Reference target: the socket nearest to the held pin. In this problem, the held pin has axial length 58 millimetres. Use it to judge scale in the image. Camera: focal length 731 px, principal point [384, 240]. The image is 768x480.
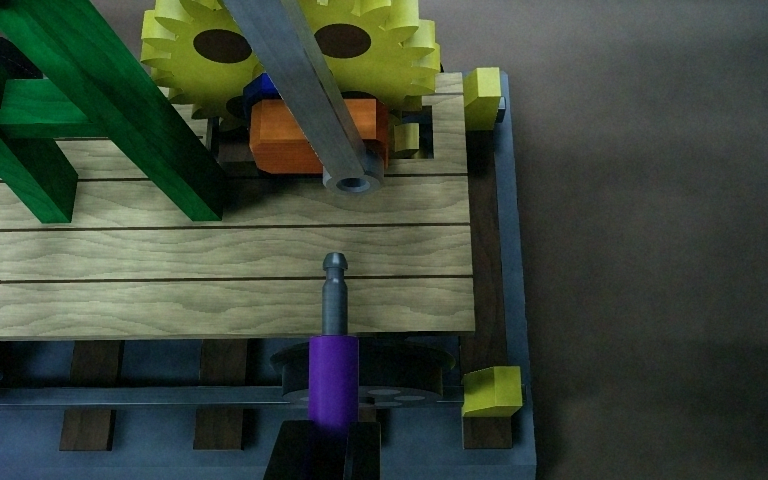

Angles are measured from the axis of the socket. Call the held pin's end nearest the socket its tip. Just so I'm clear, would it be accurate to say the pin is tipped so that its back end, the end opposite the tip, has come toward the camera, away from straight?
No

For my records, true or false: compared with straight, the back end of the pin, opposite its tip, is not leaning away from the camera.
False

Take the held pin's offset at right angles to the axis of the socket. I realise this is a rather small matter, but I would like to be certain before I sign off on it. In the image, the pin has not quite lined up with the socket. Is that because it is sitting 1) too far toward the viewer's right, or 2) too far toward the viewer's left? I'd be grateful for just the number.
2

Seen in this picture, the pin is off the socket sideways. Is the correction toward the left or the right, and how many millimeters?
Toward the right, 4 mm

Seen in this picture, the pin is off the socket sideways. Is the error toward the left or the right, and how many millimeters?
Toward the left, 4 mm
